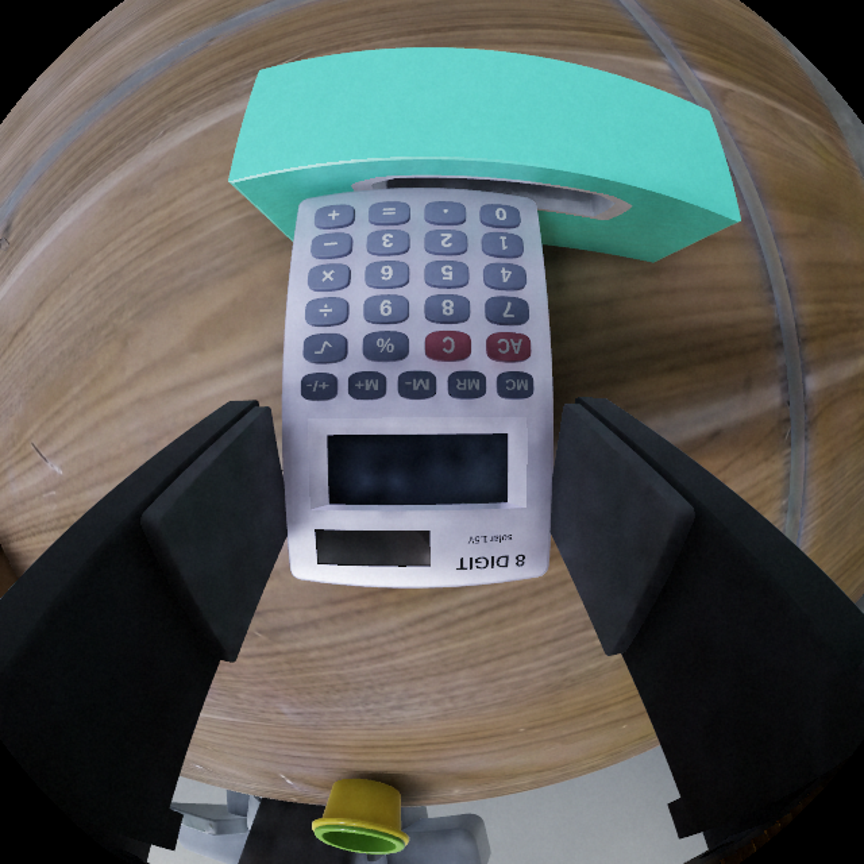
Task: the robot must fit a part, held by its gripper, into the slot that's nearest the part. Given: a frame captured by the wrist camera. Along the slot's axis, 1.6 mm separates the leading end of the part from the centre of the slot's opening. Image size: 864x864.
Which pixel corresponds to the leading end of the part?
(417, 194)

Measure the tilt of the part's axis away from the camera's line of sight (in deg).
53

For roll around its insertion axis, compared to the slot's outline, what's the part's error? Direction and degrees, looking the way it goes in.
Clockwise 2°

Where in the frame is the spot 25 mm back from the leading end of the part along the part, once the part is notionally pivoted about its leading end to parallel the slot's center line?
(415, 292)

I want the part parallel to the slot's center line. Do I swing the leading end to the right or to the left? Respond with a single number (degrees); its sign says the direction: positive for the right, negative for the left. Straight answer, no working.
1

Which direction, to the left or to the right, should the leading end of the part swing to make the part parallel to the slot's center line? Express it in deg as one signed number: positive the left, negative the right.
-1

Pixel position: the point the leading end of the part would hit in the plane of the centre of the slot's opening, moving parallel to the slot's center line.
(418, 188)

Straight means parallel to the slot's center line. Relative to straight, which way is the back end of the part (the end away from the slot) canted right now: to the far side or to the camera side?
Camera side

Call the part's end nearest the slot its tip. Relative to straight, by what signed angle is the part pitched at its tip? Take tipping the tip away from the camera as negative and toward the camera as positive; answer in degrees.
-8°

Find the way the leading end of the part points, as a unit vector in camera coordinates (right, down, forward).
[-0.01, -1.00, -0.01]

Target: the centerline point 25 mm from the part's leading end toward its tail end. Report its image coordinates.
(417, 287)

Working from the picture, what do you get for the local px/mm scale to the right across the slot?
4.2
